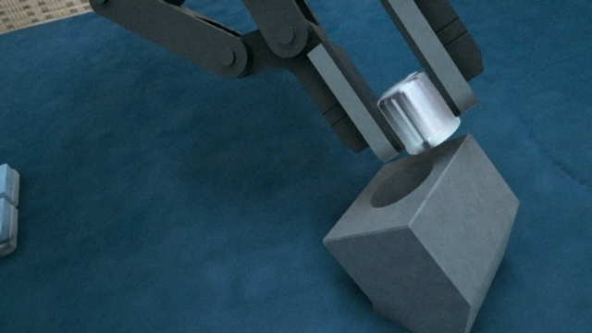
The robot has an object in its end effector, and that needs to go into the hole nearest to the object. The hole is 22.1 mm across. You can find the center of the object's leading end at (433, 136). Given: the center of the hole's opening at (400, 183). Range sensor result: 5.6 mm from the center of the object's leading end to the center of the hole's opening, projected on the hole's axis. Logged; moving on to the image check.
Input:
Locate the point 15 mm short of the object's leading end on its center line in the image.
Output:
(404, 95)
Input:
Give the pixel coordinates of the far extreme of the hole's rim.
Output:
(395, 172)
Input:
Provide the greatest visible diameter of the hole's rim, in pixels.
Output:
75 px
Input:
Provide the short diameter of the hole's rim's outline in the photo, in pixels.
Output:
25 px
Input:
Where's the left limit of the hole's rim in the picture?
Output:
(370, 204)
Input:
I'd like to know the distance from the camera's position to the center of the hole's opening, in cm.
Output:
12.7 cm
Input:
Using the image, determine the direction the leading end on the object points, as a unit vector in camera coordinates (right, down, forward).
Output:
[0.62, 0.76, 0.19]
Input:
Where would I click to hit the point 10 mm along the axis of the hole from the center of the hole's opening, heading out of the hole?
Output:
(380, 157)
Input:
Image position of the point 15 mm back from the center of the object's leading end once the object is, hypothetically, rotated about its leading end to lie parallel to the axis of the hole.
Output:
(403, 95)
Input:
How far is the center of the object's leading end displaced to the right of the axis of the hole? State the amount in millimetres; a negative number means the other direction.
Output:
16
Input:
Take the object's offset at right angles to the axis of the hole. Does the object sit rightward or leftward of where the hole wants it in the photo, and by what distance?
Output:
Rightward, 16 mm
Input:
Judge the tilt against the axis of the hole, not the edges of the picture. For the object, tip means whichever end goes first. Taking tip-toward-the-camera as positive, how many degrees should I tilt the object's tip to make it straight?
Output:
2 degrees
